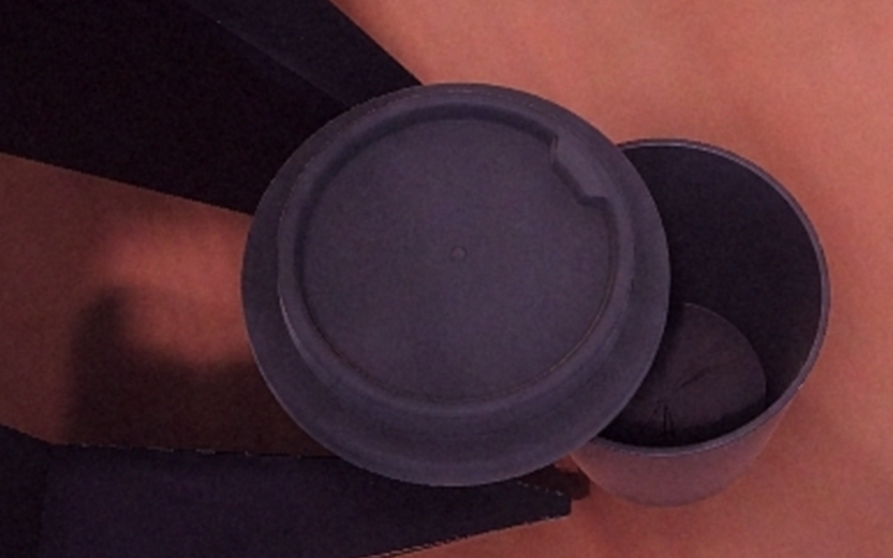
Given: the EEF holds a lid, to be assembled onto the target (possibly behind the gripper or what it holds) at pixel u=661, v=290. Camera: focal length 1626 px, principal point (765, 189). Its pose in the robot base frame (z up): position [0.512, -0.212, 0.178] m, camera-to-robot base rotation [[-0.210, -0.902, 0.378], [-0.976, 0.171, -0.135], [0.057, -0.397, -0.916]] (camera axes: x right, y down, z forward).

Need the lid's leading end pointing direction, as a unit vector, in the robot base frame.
[0.00, 0.09, -1.00]

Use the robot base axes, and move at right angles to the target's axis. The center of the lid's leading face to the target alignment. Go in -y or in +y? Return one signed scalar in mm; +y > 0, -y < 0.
-17.4

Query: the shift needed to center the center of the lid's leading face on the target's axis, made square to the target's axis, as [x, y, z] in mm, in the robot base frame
[-2.4, -17.4, 0.0]

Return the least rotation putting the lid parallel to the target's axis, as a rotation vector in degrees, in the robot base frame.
[-5, 0, 0]

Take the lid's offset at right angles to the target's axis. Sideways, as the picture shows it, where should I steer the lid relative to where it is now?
Further right

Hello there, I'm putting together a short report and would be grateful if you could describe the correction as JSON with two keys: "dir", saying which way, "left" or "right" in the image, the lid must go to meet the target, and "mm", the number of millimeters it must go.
{"dir": "right", "mm": 17.4}

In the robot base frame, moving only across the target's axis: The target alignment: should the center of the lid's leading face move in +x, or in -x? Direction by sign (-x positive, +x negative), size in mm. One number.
2.4

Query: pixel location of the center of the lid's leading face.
(460, 280)

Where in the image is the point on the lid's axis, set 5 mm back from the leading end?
(459, 259)

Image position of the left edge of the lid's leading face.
(243, 310)

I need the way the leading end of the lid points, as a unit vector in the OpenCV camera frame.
[-0.14, 0.41, 0.90]

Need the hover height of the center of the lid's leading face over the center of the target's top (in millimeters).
5.1

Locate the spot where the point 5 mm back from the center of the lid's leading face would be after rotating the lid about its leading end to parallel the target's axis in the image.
(453, 260)

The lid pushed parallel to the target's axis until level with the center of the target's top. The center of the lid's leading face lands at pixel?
(467, 300)
